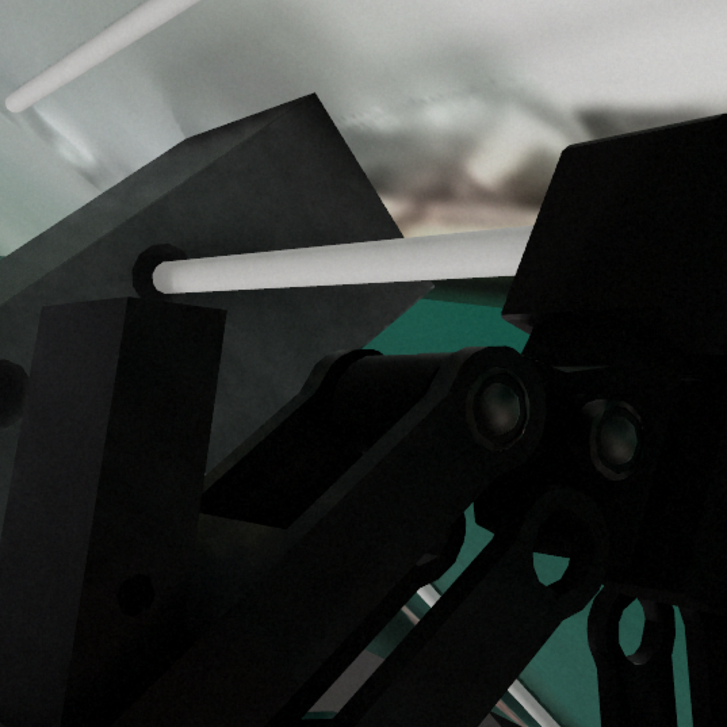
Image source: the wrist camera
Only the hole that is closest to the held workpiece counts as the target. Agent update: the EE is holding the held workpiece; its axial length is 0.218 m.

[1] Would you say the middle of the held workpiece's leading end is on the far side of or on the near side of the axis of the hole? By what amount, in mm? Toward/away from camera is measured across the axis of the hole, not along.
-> near side, 0.2 mm
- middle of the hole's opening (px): (162, 275)
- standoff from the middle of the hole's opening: 1.6 mm

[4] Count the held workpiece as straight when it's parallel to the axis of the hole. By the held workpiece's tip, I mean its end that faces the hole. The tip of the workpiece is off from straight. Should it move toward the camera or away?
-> away

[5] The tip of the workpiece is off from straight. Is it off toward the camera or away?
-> toward
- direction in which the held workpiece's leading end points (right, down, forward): [-0.61, 0.16, 0.78]
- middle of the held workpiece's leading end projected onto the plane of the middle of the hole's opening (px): (162, 278)
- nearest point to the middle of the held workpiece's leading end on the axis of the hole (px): (166, 274)
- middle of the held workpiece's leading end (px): (165, 277)

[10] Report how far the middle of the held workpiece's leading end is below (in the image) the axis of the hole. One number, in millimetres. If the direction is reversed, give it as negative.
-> 0.4
